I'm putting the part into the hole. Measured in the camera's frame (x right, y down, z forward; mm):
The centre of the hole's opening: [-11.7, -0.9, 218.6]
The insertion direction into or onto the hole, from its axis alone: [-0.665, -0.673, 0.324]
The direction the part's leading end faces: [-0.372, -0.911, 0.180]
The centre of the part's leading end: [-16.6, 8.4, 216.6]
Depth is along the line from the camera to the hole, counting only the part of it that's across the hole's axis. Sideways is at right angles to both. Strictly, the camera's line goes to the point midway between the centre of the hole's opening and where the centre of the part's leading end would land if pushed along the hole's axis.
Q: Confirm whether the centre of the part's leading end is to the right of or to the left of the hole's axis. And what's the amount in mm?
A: 10.1 mm left
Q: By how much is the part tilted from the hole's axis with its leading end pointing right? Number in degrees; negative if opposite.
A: 22
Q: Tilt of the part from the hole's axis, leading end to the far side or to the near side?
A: near side
